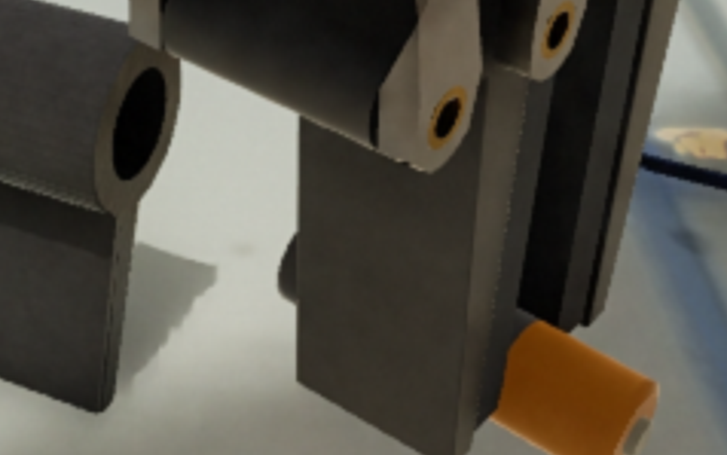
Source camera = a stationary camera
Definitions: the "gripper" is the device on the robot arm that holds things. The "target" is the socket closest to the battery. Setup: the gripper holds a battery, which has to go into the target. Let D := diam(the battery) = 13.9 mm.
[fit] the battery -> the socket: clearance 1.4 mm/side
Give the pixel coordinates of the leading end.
(302,250)
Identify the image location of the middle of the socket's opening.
(139,124)
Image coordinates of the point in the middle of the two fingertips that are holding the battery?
(456,326)
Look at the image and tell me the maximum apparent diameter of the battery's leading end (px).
103
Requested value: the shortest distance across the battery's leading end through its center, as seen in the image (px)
43
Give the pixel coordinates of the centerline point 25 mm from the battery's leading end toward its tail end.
(460,338)
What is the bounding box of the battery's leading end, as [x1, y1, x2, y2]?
[271, 203, 333, 296]
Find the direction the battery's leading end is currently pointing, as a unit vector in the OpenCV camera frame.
[-0.75, -0.39, 0.54]
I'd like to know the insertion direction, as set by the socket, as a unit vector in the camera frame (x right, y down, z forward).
[-0.88, -0.23, 0.41]
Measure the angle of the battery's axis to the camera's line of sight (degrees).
66
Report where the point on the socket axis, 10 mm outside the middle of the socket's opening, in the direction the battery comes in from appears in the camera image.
(203,142)
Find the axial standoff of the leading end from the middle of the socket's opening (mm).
28
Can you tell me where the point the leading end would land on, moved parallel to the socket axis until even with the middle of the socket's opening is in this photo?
(122,195)
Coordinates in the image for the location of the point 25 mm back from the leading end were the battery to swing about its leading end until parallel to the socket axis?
(481,304)
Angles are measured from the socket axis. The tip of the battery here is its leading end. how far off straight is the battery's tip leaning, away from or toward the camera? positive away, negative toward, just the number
+8°
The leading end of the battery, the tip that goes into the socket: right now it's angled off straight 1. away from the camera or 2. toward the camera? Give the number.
1
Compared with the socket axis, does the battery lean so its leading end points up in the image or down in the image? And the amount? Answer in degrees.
11 deg up
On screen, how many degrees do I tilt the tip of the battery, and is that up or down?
11°, down
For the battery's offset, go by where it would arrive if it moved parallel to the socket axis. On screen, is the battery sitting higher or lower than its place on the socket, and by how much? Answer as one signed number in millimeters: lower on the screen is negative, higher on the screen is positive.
-10 mm
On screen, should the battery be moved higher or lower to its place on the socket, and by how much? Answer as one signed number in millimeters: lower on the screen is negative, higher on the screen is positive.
+10 mm
